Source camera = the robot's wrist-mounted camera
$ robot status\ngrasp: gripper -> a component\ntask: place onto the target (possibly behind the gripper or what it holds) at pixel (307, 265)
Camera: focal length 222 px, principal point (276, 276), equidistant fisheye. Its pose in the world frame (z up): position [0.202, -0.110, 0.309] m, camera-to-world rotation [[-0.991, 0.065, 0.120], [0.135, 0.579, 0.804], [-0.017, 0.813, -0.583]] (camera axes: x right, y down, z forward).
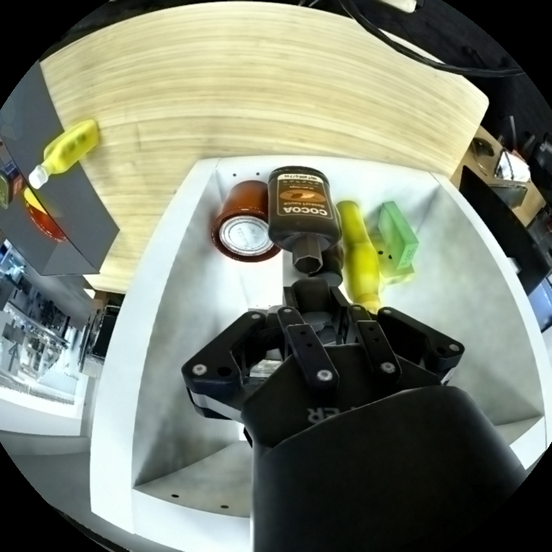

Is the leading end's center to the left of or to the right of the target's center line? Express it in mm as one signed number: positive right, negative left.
0.1

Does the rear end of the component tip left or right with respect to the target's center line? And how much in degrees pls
right, 1 degree

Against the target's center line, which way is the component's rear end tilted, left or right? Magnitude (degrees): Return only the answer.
right, 1 degree

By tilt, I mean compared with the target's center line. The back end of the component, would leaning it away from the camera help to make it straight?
No

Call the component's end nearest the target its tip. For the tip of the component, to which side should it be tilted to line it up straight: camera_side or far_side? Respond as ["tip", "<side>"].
["tip", "far_side"]

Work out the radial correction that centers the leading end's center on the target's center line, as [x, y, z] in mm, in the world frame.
[0.1, 0.0, 0.0]

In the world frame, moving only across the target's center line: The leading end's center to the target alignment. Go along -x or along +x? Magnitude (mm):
+x, 0.1 mm

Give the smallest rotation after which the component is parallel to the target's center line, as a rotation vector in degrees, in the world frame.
[4, 1, 0]
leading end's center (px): (309, 286)
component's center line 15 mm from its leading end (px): (311, 304)
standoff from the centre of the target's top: 21.4 mm
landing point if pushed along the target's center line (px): (307, 265)
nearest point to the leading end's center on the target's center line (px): (309, 286)
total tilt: 5 degrees
